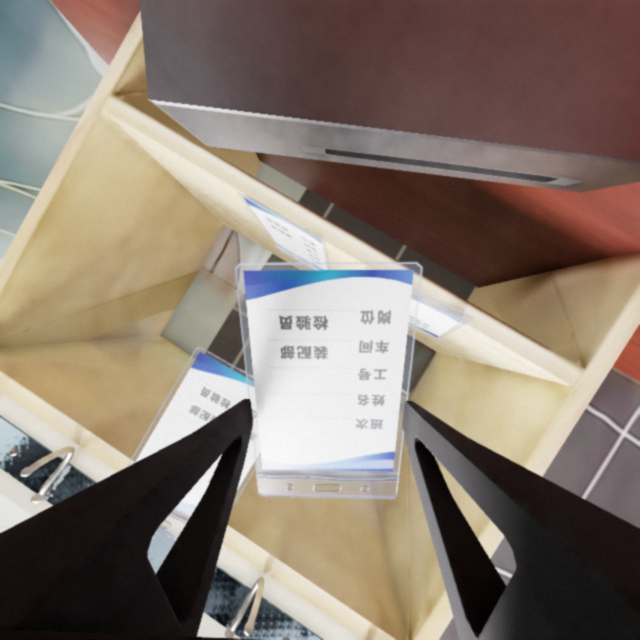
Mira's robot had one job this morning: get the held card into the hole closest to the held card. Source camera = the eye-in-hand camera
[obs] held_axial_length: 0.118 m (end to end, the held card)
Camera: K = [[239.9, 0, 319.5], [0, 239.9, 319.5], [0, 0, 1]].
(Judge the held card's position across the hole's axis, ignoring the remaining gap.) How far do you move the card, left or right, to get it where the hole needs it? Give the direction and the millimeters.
32.2 mm right
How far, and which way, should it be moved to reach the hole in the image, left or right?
32.2 mm right
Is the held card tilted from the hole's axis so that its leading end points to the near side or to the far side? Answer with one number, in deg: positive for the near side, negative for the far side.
0
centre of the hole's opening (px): (440,165)
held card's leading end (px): (327,262)
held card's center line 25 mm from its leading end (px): (327,325)
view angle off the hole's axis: 74 degrees
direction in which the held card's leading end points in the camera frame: [-0.01, -0.96, -0.29]
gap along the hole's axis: 34.8 mm
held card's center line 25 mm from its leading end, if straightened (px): (320,324)
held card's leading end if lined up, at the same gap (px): (415,272)
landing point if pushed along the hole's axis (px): (341,154)
